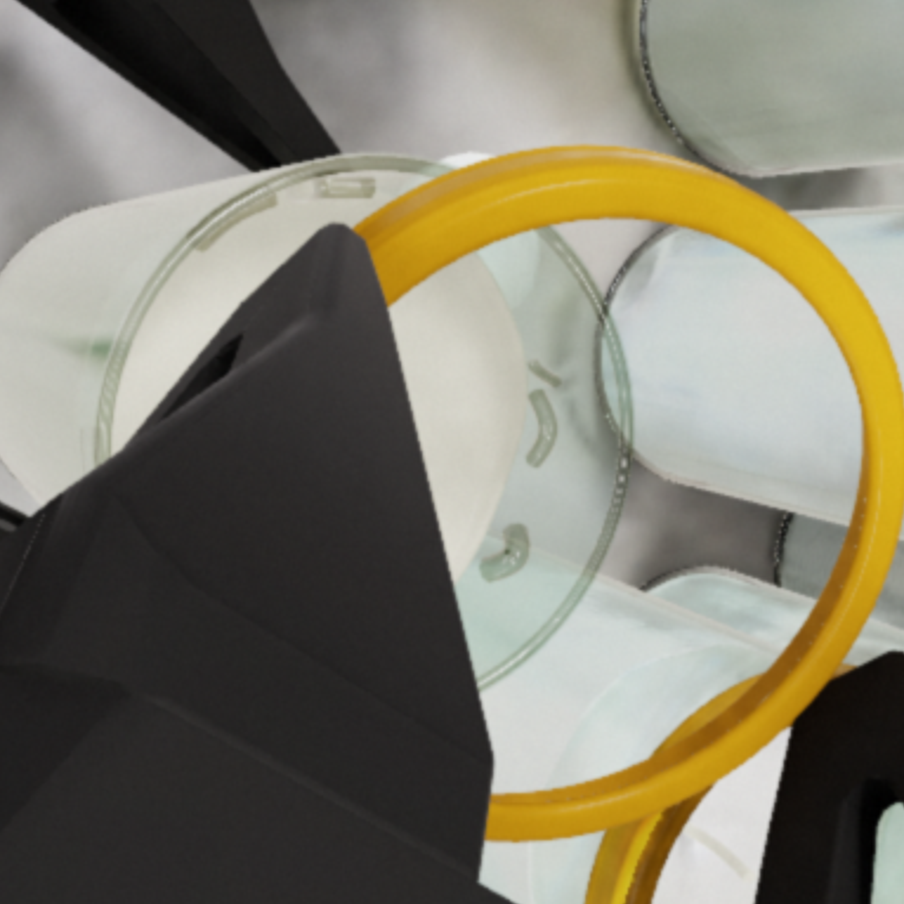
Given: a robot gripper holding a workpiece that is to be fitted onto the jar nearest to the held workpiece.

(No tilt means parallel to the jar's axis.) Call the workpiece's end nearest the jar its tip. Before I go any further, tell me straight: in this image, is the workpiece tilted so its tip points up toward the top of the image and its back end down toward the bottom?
Yes
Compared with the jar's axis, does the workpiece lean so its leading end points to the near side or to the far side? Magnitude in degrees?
Far side, 4°
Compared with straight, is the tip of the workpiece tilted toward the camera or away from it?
The tip is tilted 4° away from the camera.
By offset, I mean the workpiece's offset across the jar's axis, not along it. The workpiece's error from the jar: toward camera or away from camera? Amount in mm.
Away from camera, 10.0 mm.
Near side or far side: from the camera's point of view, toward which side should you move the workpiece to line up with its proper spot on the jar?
Near side
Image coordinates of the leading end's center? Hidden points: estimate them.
[561, 504]
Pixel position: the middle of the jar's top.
[391, 448]
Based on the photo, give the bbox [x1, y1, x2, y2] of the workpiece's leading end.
[203, 145, 875, 806]
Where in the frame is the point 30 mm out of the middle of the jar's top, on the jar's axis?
[500, 484]
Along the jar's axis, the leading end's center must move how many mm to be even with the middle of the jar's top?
25.6 mm
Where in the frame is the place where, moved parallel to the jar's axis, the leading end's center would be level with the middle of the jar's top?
[462, 471]
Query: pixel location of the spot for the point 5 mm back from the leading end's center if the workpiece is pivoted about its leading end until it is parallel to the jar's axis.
[584, 511]
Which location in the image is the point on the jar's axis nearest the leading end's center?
[482, 478]
